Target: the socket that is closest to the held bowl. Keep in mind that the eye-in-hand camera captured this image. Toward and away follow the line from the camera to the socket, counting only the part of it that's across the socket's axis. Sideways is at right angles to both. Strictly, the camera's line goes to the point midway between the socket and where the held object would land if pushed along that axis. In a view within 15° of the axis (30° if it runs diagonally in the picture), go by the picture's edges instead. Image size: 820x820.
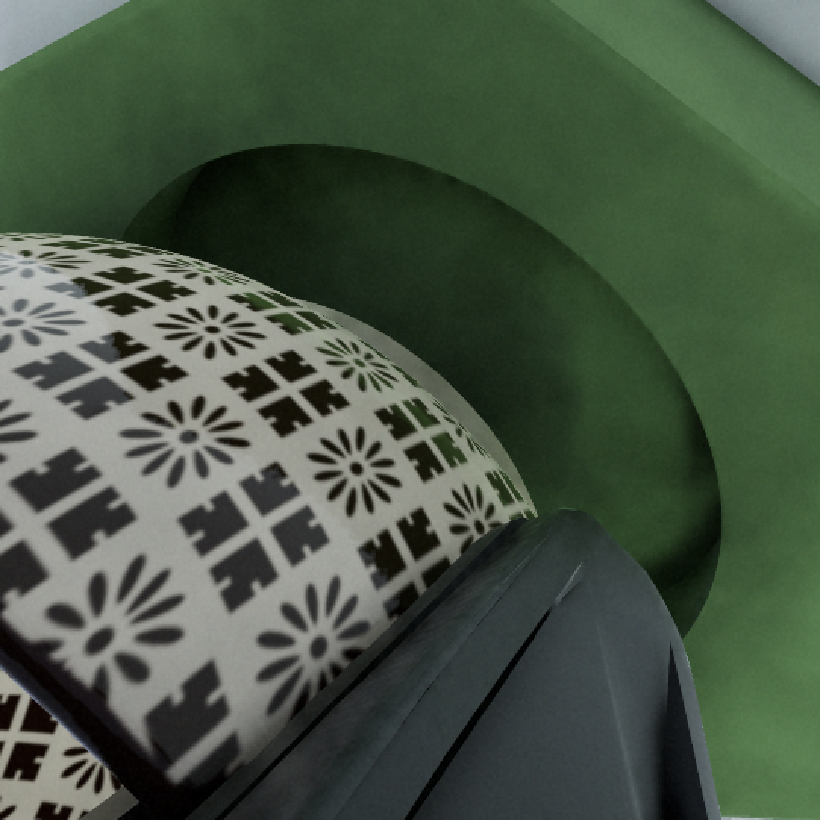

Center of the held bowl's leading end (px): (336, 493)
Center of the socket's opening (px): (377, 454)
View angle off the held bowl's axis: 53°
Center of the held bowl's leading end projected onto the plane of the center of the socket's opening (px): (353, 471)
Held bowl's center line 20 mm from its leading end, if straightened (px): (245, 618)

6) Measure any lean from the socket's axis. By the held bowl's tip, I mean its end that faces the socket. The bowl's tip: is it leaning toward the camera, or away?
toward

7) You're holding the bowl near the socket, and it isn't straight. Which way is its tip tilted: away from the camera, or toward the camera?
toward

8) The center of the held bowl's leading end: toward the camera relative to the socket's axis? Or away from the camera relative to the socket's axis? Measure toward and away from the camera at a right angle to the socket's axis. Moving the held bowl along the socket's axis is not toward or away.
Away

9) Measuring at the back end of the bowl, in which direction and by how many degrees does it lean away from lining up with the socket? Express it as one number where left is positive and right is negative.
+4°

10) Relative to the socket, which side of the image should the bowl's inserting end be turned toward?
Left
